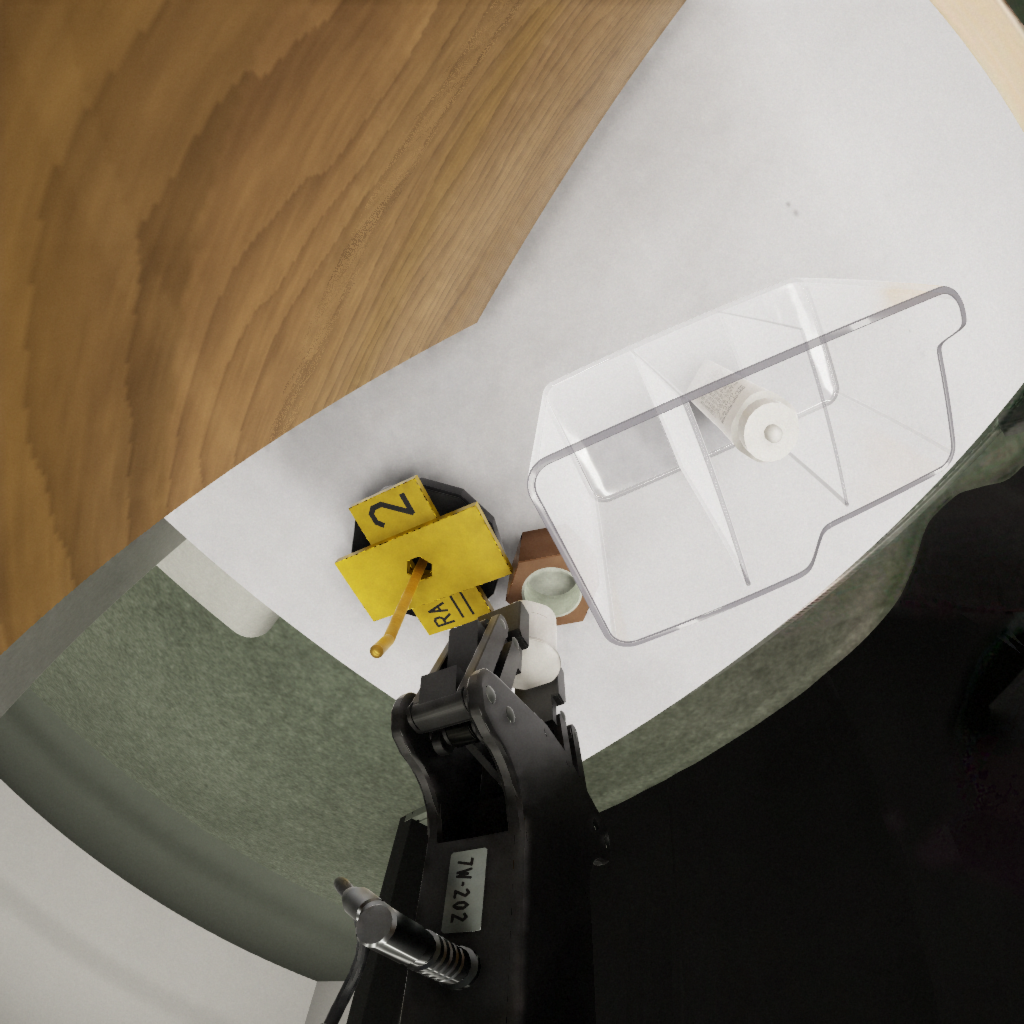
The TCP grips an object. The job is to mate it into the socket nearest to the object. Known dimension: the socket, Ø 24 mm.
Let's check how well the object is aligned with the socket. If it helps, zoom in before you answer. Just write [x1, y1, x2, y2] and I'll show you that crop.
[460, 540, 610, 690]
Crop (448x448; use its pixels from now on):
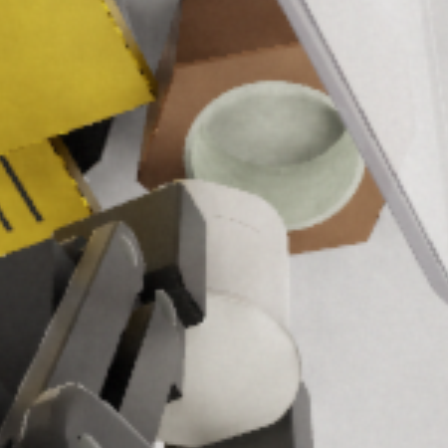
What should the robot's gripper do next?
Shift the object 9.3 mm right and 4.3 mm closer to the camera. Then push it straight in.
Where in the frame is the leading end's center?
(202, 247)
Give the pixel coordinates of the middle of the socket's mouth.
(274, 159)
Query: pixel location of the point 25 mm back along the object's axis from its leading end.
(196, 369)
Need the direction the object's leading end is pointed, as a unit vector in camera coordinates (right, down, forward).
[0.06, -0.43, 0.90]
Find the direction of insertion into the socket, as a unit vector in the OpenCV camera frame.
[0.08, -0.42, 0.90]
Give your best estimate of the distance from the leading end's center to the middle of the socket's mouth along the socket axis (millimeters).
16.4 mm
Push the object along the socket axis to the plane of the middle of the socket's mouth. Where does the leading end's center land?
(208, 180)
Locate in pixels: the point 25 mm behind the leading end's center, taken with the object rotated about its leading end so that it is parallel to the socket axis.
(191, 368)
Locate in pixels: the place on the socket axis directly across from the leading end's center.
(272, 226)
